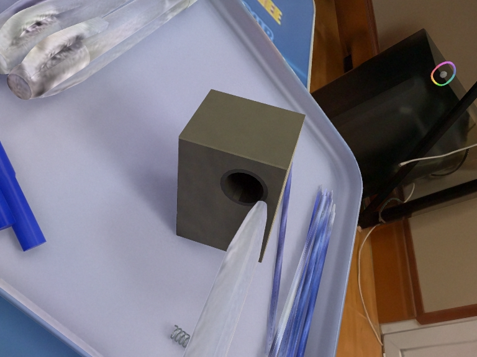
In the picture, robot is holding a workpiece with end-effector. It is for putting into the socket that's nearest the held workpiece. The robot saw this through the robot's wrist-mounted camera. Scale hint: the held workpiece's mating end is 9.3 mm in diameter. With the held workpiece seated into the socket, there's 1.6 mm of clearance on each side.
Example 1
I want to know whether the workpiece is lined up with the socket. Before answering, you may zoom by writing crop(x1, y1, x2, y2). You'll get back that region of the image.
crop(180, 110, 340, 270)
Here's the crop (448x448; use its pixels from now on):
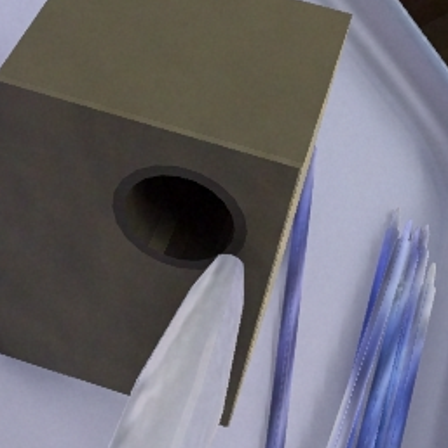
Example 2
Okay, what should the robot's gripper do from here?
Swing the workpiece's tail end 8° closer to the camera, pivoting on its leading end. Shift the workpiece 7 mm left and 3 mm closer to the camera. Then slide it straight in.
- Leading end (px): [229, 263]
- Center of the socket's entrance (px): [178, 219]
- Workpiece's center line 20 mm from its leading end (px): [172, 414]
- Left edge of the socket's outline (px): [125, 198]
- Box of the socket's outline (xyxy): [123, 175, 234, 260]
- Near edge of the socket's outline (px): [192, 180]
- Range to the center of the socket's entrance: 12.7 cm
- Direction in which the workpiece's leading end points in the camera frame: [0.32, -0.73, 0.60]
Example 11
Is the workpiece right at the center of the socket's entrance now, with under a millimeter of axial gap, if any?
Yes
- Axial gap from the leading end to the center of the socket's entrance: 1 mm
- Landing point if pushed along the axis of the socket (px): [231, 258]
